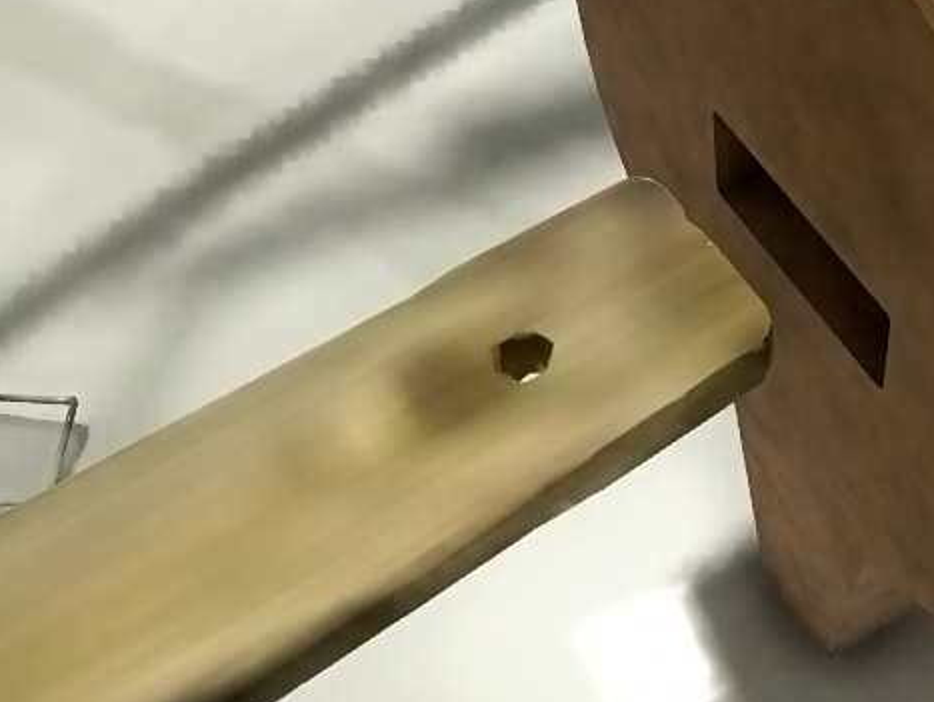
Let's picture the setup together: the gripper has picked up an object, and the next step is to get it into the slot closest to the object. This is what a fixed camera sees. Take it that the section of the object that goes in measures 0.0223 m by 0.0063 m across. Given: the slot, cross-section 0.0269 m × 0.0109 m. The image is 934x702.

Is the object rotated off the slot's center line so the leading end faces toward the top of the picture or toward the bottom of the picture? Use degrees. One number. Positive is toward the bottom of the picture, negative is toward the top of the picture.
-1
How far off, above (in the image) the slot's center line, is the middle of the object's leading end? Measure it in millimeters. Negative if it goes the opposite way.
2
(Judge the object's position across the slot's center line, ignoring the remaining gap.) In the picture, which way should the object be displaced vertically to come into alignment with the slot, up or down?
Down
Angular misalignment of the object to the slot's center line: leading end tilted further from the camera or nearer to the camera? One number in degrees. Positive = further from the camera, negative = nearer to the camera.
-1
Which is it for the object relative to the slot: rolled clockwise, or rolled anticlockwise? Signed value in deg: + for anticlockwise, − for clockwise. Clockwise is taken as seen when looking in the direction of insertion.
0
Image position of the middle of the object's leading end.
[721, 265]
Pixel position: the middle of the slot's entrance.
[797, 249]
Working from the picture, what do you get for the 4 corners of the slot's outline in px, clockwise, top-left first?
[712, 107], [890, 317], [882, 392], [716, 190]
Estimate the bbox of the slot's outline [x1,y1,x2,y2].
[712, 107, 890, 392]
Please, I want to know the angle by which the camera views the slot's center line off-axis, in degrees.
70 deg
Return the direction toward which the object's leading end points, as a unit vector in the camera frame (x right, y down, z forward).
[0.85, -0.50, 0.17]
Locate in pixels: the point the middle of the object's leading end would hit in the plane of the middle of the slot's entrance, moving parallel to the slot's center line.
[784, 231]
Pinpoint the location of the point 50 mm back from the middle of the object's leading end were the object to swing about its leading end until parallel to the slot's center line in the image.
[192, 548]
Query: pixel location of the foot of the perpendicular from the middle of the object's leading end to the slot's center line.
[733, 283]
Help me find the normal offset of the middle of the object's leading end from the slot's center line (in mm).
2 mm
